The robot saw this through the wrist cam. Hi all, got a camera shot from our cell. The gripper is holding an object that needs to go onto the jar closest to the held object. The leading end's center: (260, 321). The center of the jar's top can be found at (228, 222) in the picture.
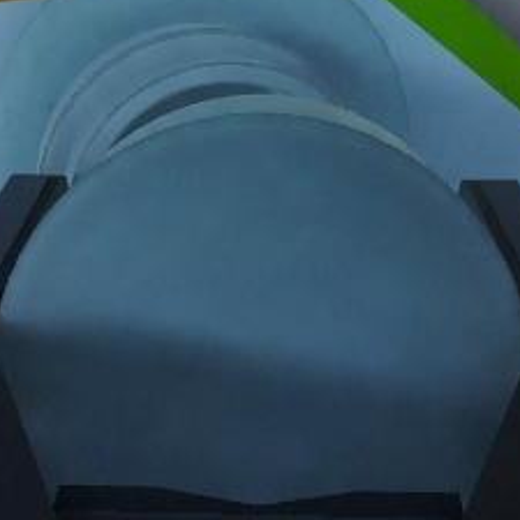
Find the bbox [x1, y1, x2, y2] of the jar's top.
[64, 63, 385, 379]
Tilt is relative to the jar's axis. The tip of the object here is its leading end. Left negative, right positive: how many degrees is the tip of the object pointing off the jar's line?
11°
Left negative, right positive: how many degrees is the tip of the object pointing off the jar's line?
11°
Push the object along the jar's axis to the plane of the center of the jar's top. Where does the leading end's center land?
(228, 271)
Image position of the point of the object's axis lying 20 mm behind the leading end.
(259, 375)
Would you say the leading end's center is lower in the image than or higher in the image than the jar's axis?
lower
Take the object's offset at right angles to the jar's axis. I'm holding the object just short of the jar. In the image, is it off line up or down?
down
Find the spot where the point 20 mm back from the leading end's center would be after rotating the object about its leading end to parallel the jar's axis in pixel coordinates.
(296, 377)
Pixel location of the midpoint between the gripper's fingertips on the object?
(262, 254)
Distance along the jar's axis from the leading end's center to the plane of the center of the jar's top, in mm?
Unclear when looking along the axis: about 10 to 27 mm. A look from the side would help.
